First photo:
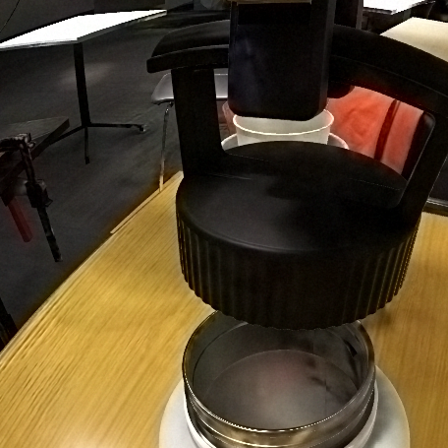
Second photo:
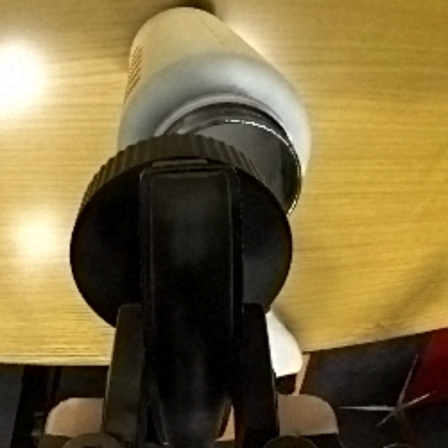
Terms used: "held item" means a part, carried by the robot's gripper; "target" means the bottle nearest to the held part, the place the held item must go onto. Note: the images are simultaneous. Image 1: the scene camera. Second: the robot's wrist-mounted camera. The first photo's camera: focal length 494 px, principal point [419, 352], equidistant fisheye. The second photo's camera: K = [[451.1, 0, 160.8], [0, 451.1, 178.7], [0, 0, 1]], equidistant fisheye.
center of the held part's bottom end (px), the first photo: [294, 254]
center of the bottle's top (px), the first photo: [277, 352]
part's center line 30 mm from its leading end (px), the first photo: [302, 162]
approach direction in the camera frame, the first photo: [-0.15, 0.70, 0.70]
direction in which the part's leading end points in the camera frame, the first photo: [-0.22, 0.69, 0.68]
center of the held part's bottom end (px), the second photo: [178, 227]
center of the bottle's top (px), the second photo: [229, 190]
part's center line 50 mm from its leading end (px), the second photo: [189, 327]
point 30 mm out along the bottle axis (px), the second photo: [244, 235]
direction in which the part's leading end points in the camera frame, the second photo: [-0.02, -0.40, 0.91]
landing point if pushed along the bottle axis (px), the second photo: [174, 197]
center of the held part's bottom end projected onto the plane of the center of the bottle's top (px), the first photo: [294, 307]

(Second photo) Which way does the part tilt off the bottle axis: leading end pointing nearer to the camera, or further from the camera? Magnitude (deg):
further, 4 degrees

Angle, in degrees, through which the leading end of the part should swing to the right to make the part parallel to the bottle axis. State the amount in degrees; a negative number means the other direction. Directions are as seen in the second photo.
0

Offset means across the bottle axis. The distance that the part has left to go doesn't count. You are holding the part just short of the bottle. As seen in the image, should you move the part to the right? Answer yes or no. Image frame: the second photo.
Yes

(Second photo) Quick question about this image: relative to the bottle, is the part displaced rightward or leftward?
It's displaced leftward.
